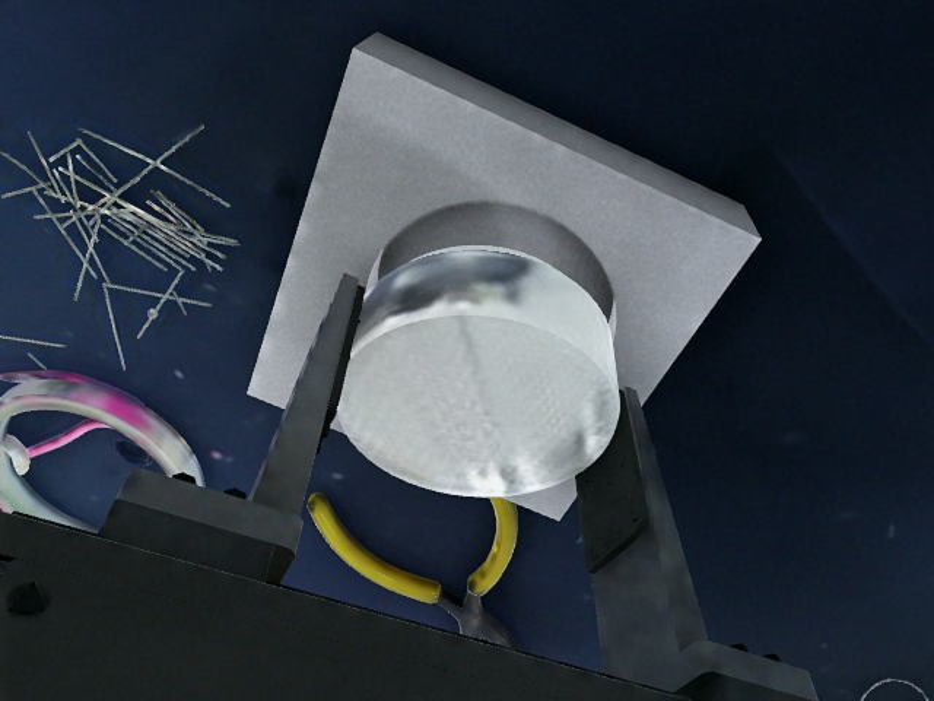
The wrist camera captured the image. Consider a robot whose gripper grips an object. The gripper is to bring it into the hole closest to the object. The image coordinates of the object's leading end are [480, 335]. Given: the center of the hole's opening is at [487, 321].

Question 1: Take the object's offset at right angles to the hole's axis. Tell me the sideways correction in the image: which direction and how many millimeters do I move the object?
Right, 1.2 mm
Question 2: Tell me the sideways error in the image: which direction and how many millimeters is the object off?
Left, 1.2 mm
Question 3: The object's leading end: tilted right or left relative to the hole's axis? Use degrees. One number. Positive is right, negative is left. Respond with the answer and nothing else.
-6
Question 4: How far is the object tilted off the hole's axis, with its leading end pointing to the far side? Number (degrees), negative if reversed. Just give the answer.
-12
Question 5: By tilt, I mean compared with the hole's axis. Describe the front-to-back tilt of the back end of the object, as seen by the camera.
Leaning away from the camera
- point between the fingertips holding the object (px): [477, 370]
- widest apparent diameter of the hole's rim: 253 px
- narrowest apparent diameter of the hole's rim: 218 px
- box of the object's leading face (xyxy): [369, 245, 593, 407]
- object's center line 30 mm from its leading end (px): [473, 419]
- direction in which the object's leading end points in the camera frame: [0.07, -0.71, 0.70]
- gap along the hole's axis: 8.1 mm
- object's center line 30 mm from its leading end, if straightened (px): [466, 398]
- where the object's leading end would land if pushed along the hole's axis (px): [483, 320]
